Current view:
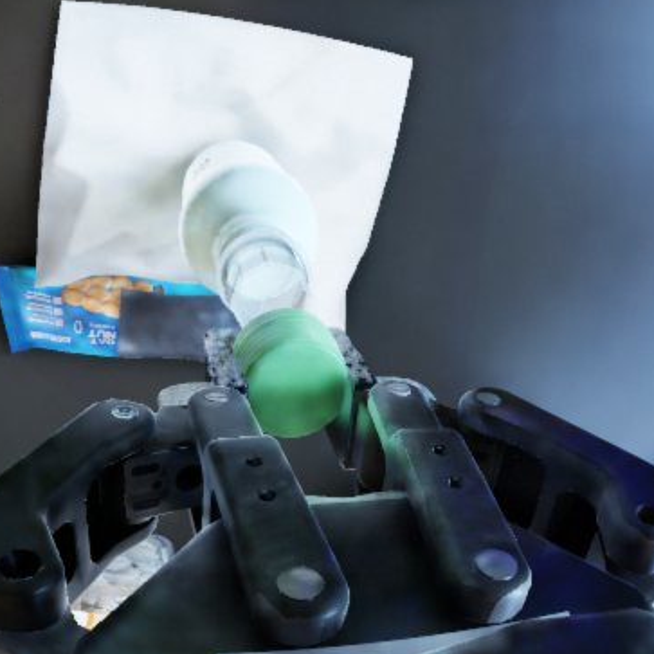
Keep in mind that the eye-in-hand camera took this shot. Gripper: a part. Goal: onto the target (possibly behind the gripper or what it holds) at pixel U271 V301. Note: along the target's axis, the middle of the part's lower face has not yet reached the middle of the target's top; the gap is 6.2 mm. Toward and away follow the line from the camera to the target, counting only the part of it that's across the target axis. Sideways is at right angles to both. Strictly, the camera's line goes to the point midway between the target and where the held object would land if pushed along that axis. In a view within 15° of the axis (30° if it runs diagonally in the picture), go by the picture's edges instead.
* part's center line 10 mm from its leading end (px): [290, 376]
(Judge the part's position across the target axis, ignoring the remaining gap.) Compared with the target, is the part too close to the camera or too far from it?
Too far
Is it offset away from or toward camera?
Away
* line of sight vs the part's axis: 29 degrees
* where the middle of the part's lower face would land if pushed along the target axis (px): [279, 346]
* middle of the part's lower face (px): [283, 357]
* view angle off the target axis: 21 degrees
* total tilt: 4 degrees
